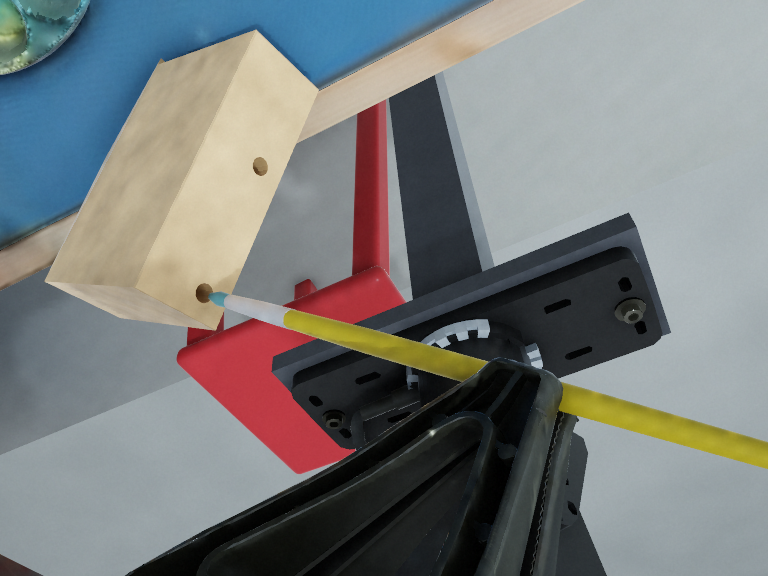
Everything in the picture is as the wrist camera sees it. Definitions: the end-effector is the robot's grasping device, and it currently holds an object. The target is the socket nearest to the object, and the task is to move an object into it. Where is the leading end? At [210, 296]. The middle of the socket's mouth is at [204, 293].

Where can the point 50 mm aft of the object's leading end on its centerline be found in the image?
[304, 323]
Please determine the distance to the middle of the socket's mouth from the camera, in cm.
21.9 cm
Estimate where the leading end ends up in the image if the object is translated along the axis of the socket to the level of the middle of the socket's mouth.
[208, 296]
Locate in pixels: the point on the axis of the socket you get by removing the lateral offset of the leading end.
[207, 293]
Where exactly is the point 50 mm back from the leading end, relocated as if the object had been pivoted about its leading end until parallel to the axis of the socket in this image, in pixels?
[320, 304]
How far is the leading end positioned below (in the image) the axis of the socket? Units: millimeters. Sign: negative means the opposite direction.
0.8
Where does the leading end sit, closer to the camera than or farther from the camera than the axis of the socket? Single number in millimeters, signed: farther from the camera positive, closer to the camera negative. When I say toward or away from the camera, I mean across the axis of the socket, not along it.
1.4
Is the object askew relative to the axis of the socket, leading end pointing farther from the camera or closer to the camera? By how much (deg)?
farther, 5 degrees
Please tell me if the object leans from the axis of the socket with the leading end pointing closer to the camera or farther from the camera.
farther
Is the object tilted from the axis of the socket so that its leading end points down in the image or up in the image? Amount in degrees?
up, 6 degrees
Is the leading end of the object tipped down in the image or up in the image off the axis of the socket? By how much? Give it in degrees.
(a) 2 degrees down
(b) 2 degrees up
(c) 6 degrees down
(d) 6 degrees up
d
